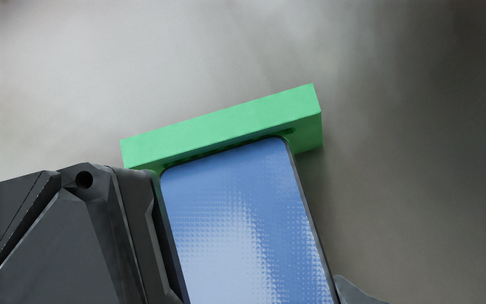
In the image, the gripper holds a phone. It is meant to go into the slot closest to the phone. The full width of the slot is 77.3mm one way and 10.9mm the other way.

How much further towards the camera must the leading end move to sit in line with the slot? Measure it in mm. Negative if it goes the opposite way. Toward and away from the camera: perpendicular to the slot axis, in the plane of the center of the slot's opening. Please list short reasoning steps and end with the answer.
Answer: Leading end at (221, 153), slot at (227, 148)
Gap along the axis ≈ 1.7 mm
Pushed straight in, it lands at (221, 150)
Its miss has a component of 0.0 px further from the camera
Scale that way ≈ 0.51 px/mm
Offset = 0.0 / 0.51 = 0.0 mm
Answer: 0.0
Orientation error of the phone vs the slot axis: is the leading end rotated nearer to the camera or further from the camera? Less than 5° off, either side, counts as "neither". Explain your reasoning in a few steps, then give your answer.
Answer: If it were straight, the phone would be seen about 74° from end-on
It's seen about 50° from end-on
Its back end leans 74 - 50 = 24° nearer to the camera, so its leading end points further from the camera
Answer: Further
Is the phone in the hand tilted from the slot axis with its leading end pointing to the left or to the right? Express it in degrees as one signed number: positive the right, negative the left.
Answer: 2
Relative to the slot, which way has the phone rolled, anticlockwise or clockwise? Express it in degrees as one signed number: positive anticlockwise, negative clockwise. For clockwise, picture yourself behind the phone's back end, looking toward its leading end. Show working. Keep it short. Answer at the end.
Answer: Across its leading end, its midline runs from (165, 170) to (279, 135)
Matched to the slot, that would run from (165, 170) to (279, 134)
So it's rolled about 1° clockwise
Answer: -1
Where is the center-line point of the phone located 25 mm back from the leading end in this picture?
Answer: (228, 189)
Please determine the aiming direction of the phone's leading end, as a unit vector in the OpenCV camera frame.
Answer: [-0.16, -0.75, 0.64]
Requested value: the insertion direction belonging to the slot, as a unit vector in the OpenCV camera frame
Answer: [-0.23, -0.94, 0.27]
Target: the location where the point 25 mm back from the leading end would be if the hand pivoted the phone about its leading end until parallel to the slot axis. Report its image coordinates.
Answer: (232, 196)
